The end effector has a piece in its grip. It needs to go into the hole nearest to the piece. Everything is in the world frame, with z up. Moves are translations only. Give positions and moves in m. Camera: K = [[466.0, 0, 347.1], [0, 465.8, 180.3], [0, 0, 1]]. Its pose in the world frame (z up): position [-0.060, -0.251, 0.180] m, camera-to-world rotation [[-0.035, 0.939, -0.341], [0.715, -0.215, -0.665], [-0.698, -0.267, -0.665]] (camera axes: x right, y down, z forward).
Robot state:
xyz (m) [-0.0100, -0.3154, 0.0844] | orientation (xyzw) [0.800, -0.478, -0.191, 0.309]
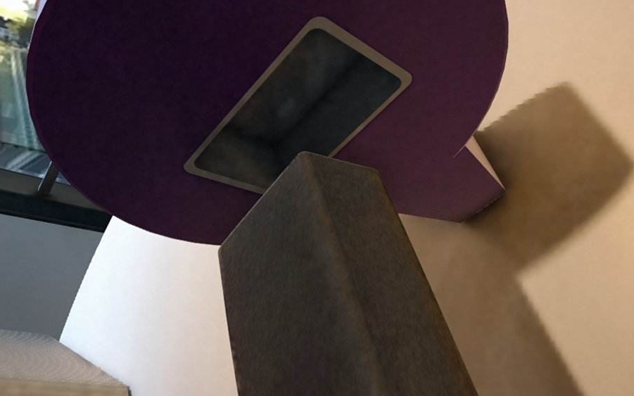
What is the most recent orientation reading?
[0.800, -0.478, -0.191, 0.309]

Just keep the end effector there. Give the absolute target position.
[-0.0100, -0.3154, 0.0844]

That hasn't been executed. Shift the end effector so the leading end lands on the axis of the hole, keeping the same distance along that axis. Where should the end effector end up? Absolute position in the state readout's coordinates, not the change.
[-0.0179, -0.2982, 0.0947]
